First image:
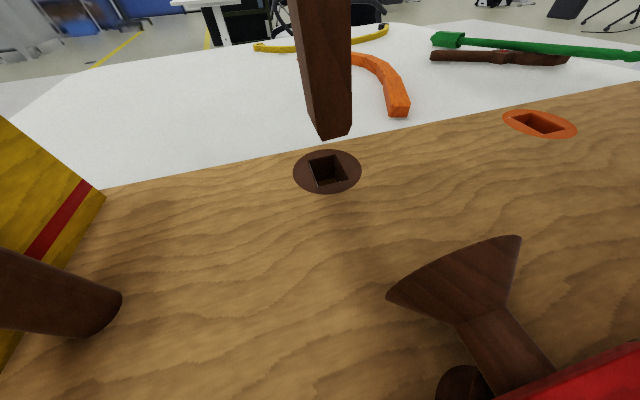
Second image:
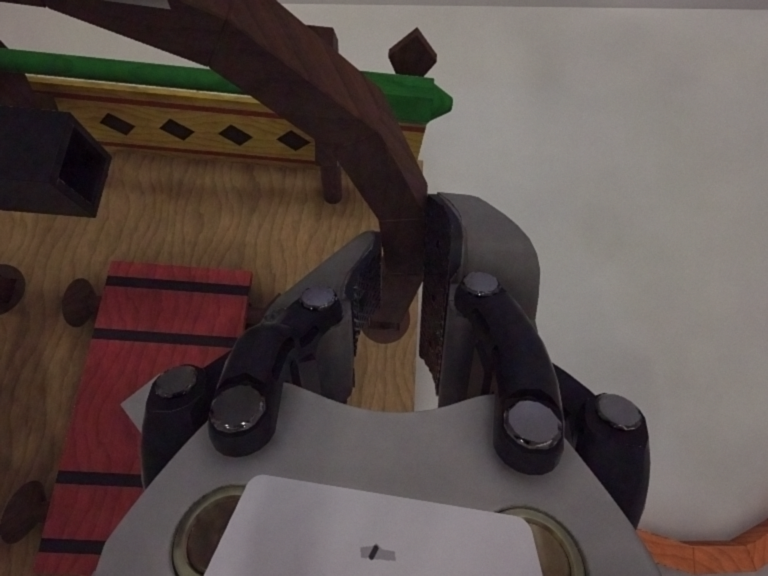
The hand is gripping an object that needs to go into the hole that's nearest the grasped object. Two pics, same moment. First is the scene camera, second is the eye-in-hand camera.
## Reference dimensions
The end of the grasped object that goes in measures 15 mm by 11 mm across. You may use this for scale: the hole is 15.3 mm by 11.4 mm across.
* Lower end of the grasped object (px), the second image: x=386, y=313
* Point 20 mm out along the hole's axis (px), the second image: x=387, y=309
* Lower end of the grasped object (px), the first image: x=329, y=129
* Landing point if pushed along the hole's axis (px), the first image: x=330, y=168
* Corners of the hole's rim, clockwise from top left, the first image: x=308, y=160, x=335, y=155, x=347, y=178, x=317, y=185
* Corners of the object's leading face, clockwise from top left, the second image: x=373, y=303, x=400, y=305, x=399, y=323, x=372, y=321

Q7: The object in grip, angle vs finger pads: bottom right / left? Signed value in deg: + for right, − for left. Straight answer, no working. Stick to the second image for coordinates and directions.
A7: -8

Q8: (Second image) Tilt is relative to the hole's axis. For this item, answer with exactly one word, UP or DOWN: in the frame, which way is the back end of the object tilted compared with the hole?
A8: UP
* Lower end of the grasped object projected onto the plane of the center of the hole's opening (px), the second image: x=383, y=320

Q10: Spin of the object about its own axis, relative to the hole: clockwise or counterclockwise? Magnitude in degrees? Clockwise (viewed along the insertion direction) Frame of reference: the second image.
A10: 0°

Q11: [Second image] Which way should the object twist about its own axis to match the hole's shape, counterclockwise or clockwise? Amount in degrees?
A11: 0°

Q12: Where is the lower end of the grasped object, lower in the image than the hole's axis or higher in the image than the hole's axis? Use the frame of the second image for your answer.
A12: Lower

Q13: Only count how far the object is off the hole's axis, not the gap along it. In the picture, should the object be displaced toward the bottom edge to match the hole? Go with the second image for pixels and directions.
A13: No
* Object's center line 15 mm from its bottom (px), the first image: x=324, y=81

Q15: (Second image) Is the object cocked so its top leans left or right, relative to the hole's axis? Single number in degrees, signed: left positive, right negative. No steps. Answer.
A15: -1
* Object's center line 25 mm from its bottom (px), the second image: x=392, y=297
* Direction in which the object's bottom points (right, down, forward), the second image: [-0.10, 0.35, 0.93]
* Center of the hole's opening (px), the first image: x=326, y=169
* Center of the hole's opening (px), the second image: x=384, y=317
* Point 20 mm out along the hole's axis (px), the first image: x=324, y=122
